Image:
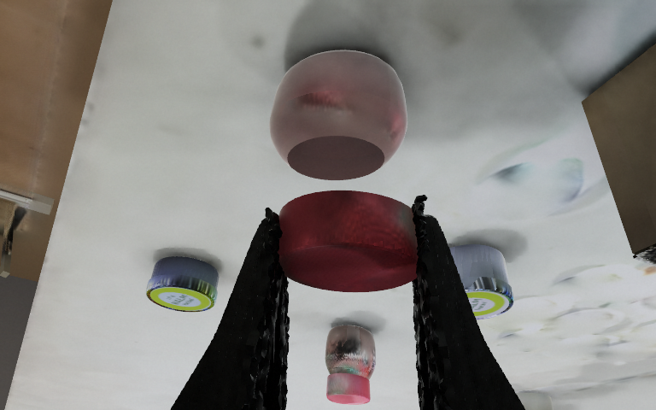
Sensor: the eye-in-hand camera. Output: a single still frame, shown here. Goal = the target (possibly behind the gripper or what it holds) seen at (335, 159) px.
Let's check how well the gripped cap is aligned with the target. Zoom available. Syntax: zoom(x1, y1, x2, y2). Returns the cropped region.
zoom(230, 30, 510, 310)
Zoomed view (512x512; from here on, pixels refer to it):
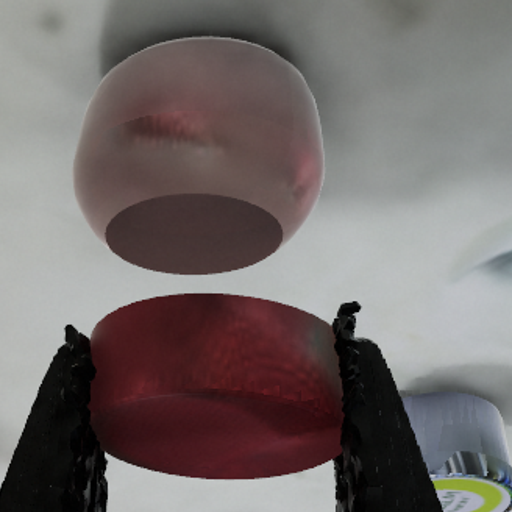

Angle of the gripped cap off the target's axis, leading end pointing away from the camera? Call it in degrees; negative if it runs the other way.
-4.1

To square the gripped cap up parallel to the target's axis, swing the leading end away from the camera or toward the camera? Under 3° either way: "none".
away

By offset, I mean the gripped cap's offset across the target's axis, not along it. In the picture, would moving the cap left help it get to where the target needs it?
Yes

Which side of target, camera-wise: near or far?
Near.

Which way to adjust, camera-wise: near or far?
Far.

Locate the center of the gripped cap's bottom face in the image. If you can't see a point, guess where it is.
(216, 348)

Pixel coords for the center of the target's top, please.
(193, 236)

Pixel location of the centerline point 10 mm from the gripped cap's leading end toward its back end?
(214, 416)

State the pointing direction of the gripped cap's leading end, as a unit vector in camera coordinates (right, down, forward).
[0.05, -0.87, 0.49]

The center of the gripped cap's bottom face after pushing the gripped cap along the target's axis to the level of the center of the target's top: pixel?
(220, 213)

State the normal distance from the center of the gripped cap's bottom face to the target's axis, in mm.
7 mm
